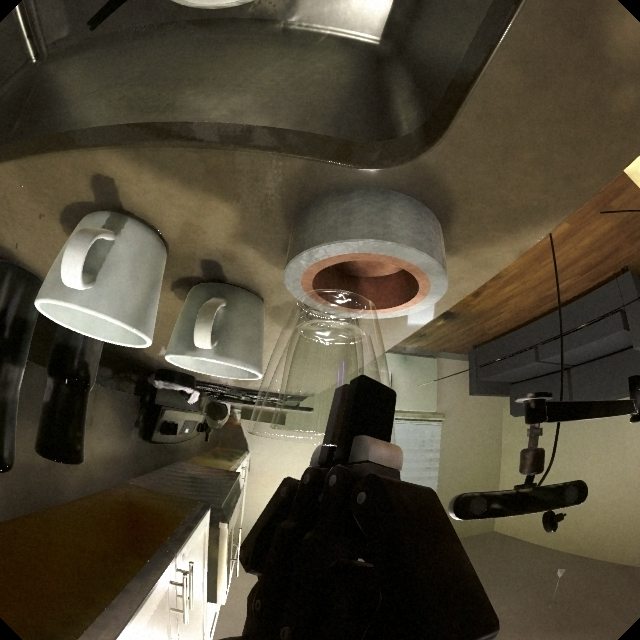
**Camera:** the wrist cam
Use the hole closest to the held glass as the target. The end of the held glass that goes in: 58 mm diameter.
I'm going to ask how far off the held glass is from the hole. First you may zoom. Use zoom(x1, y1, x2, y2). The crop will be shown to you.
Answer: zoom(170, 170, 490, 490)
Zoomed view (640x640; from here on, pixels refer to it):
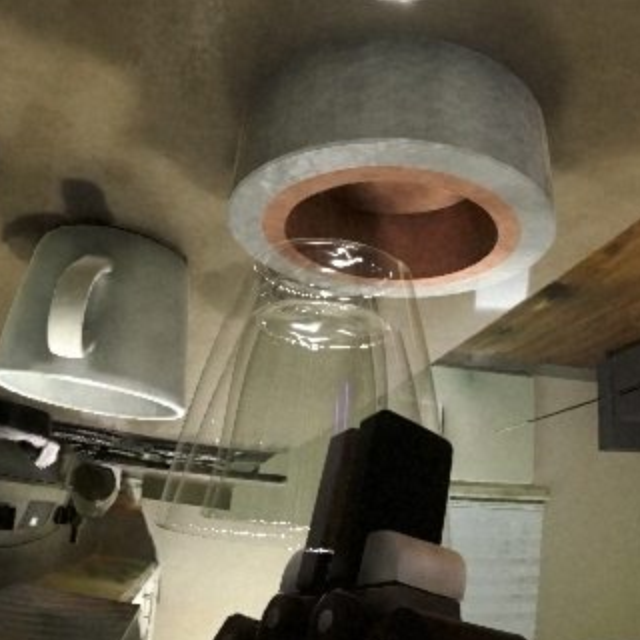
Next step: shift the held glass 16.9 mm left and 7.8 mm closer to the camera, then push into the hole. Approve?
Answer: No. That move goes the wrong way. Move the held glass 16.9 mm right and 7.8 mm closer to the camera. Then push it straight in.
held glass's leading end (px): (329, 270)
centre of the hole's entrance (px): (390, 238)
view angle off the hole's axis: 63 degrees
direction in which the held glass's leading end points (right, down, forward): [0.09, -0.93, 0.35]
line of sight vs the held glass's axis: 67 degrees
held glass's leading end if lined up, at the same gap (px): (390, 263)
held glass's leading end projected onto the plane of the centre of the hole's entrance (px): (331, 246)
